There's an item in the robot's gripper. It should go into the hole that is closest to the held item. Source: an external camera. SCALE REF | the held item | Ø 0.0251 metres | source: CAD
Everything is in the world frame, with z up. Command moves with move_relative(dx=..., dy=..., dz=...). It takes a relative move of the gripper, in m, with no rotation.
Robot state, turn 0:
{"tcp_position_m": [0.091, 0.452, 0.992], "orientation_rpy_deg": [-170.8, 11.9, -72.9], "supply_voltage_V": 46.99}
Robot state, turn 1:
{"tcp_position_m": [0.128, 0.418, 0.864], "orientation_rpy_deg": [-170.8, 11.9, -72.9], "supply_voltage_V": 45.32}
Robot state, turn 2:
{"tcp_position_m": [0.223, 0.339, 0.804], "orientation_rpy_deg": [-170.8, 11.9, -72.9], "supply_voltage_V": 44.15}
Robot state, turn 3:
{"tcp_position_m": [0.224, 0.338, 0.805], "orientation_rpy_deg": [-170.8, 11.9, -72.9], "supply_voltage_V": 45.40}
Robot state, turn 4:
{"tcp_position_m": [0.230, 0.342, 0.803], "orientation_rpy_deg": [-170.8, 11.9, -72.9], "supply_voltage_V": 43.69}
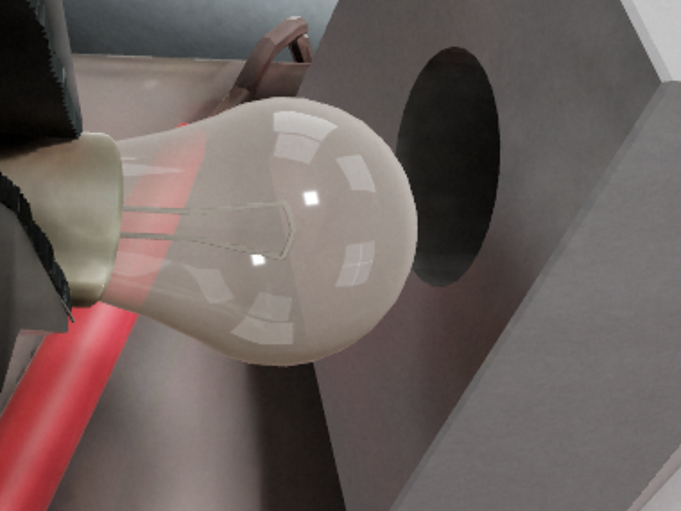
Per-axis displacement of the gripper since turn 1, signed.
[0.102, -0.076, -0.061]
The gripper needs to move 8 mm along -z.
move_relative(dx=0.000, dy=0.000, dz=-0.008)
